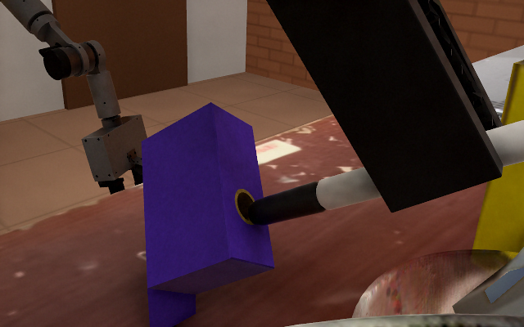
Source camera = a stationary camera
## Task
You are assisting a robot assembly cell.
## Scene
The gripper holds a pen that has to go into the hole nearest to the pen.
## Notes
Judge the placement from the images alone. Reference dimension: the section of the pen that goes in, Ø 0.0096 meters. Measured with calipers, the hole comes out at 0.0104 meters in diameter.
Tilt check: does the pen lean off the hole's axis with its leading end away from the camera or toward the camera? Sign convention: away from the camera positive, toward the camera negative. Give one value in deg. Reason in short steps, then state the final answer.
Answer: If it were straight, the pen would be seen about 59° from end-on
It's seen about 53° from end-on
Its rear end leans 59 - 53 = 6° toward the camera, so its leading end points away from the camera
Final answer: 6
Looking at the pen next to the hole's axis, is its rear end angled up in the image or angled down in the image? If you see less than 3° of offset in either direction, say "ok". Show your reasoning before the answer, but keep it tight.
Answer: Leading end at [252, 214]
50 mm back along its center line: [388, 177]
If it were straight, that would be at [387, 160]
The difference has a component of 15.8 px down in the image
At about 3.46 px/mm, that's 15.8 / 3.46 = 4.6 mm
Its rear end leans asin(4.6 / 50) = 5° that way, so its leading end points up in the image
Final answer: down
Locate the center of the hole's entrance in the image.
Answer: [246, 206]
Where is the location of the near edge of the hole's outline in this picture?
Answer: [239, 209]
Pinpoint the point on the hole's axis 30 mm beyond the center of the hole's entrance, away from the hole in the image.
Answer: [322, 175]
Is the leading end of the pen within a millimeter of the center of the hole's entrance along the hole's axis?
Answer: yes
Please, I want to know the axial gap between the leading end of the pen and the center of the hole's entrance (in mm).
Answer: 0.7 mm
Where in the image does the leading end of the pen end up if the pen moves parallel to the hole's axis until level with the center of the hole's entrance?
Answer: [251, 215]
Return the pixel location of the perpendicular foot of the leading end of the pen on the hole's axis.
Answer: [248, 205]
